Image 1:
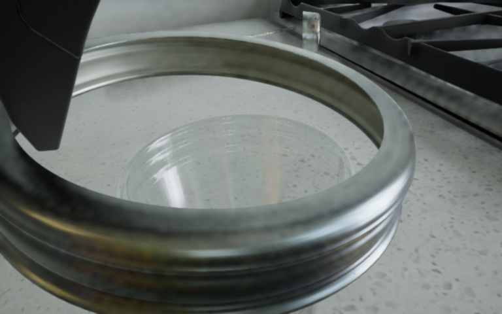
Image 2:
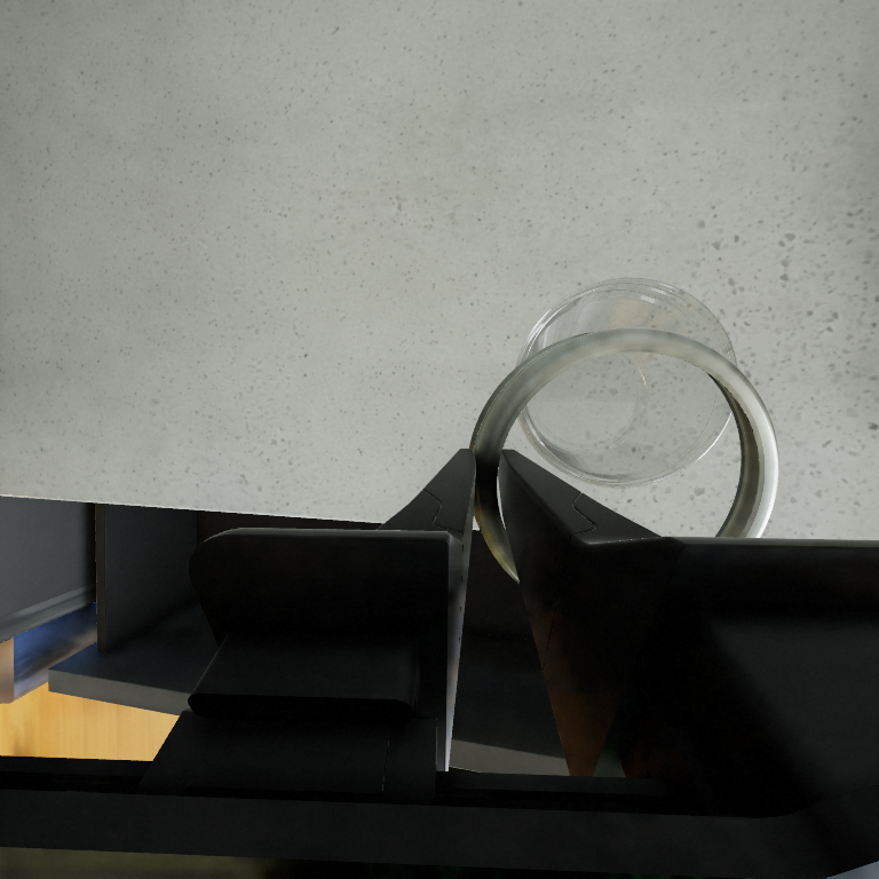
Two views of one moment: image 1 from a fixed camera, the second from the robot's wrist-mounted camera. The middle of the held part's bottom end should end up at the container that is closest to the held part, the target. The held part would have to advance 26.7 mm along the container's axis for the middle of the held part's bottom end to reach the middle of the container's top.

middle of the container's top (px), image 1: (235, 162)
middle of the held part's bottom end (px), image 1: (207, 148)
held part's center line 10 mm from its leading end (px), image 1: (208, 111)
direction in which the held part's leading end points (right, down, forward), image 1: [-0.10, 0.81, 0.57]
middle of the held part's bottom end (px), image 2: (603, 471)
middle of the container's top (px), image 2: (623, 383)
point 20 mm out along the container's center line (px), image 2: (645, 376)
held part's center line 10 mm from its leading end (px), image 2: (618, 479)
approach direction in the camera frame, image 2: [0.15, -0.04, 0.99]
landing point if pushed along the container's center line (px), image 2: (583, 462)
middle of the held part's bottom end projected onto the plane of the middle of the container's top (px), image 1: (218, 230)

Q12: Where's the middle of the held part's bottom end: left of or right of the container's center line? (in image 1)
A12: left

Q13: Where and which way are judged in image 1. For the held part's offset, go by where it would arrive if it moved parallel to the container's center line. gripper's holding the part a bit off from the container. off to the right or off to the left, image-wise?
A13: to the left

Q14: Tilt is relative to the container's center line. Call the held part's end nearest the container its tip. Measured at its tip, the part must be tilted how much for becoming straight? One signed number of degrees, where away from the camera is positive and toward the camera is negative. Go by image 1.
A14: -3.8°

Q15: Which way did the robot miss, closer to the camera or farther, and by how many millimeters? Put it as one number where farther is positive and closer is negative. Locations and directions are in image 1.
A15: -33.9 mm

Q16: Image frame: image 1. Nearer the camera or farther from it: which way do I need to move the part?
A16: Farther from it.

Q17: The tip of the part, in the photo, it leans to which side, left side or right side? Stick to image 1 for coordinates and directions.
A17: left

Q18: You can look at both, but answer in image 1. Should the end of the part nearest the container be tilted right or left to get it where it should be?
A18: right

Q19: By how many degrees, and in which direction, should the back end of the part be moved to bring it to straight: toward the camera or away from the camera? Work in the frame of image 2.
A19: 7.2°, toward the camera

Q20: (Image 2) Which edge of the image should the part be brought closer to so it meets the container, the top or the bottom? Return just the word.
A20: top

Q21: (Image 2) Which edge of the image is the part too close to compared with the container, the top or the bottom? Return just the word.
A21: bottom
